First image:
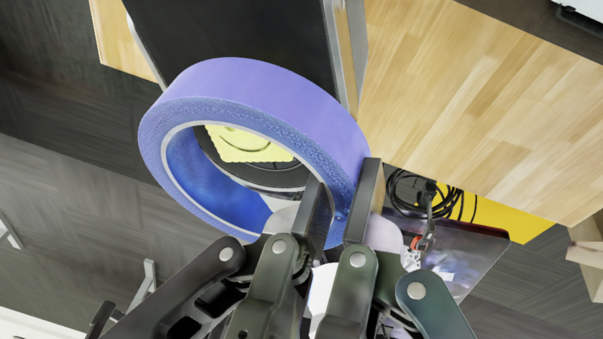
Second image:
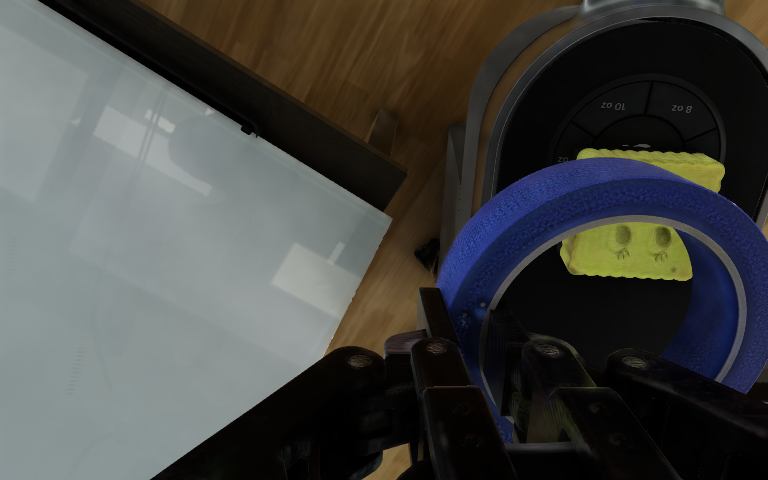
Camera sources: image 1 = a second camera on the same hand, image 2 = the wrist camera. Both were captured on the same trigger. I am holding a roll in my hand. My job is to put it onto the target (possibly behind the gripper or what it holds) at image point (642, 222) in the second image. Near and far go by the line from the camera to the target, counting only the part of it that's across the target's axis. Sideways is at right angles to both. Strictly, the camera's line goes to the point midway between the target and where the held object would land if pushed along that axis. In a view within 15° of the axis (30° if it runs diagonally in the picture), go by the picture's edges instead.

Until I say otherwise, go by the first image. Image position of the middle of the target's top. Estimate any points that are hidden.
(244, 133)

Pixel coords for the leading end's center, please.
(266, 151)

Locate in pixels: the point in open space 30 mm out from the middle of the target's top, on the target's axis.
(227, 168)

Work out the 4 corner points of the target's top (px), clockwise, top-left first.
(190, 100), (273, 95), (294, 162), (222, 163)

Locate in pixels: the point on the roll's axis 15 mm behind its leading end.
(254, 174)

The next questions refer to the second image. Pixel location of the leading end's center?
(580, 304)

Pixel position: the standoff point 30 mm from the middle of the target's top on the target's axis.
(675, 255)

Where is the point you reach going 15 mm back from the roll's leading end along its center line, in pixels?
(598, 326)

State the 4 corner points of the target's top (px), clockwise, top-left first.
(587, 156), (729, 162), (693, 282), (565, 275)

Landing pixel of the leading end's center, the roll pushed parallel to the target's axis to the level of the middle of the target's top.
(557, 258)

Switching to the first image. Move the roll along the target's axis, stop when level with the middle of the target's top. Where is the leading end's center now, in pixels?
(284, 106)

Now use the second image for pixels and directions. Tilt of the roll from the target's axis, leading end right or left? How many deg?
6° left

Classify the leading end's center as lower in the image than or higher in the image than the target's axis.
Lower

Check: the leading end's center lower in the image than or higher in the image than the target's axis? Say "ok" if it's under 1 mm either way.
Lower

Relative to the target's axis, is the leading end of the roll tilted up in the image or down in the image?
Down

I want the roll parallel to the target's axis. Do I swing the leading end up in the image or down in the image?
Up

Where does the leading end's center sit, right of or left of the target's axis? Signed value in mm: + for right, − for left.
-30.5

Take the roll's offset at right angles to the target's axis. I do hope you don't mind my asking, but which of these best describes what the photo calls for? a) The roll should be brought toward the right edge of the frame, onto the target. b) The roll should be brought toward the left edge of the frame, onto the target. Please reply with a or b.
a

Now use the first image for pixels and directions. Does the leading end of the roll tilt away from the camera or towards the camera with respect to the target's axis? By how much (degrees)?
6° towards

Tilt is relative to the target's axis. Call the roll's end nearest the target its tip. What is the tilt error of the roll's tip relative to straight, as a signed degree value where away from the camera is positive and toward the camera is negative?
-6°
